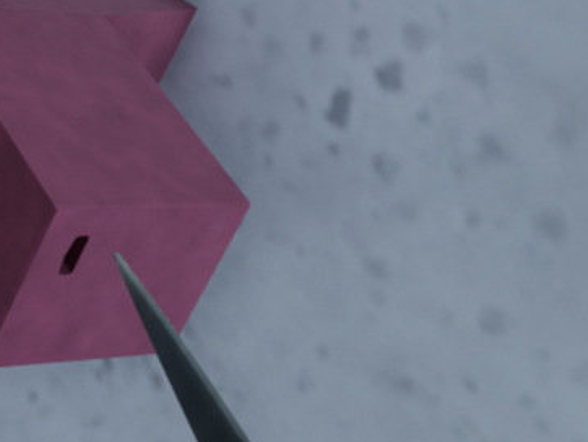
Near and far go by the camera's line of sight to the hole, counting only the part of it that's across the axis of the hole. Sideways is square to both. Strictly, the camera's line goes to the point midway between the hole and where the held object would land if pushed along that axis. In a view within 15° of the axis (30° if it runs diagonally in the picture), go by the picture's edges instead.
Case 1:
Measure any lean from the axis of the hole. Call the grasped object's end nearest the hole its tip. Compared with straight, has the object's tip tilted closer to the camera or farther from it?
Farther from the camera.

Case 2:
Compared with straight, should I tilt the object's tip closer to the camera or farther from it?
Closer to the camera.

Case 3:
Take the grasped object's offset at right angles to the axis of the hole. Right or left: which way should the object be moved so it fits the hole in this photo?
left

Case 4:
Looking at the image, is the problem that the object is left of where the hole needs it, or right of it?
It's right of it.

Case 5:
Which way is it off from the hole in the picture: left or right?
Right

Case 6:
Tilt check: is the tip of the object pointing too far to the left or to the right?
right

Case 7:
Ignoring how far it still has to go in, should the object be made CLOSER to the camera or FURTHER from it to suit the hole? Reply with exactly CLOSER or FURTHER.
FURTHER

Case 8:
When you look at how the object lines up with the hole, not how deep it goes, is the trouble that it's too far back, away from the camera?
No
